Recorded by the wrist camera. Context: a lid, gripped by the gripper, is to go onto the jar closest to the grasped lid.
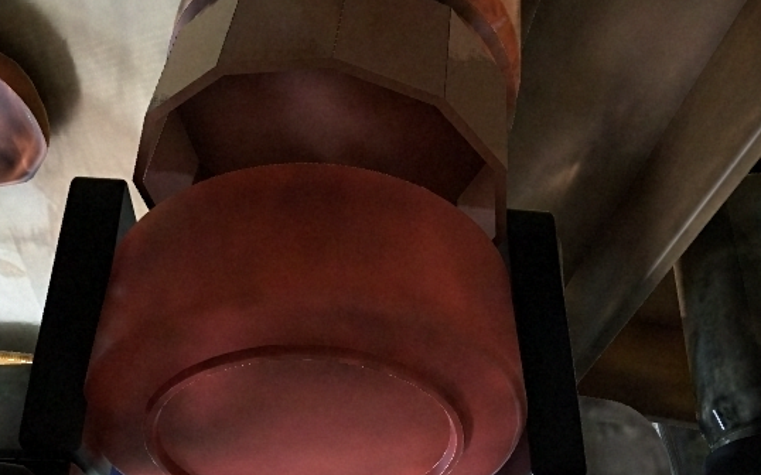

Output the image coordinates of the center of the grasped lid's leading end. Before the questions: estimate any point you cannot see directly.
[308, 316]
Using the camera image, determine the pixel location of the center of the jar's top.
[317, 208]
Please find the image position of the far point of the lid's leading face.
[291, 420]
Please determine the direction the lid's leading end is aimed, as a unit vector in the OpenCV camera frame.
[0.01, -0.74, 0.68]
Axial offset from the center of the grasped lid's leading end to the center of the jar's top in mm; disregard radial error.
8 mm
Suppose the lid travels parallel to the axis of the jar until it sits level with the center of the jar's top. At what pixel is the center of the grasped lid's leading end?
[316, 270]
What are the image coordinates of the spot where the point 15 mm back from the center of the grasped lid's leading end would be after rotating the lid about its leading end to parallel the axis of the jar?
[290, 413]
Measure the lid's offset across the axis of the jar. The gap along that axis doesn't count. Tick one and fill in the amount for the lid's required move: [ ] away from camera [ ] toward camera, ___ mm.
Toward camera, 14 mm
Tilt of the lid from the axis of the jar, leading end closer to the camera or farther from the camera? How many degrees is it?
8° farther
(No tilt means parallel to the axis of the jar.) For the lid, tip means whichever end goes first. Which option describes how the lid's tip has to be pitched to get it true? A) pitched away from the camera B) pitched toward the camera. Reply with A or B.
B
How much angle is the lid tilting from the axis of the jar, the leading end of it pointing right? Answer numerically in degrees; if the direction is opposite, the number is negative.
-7
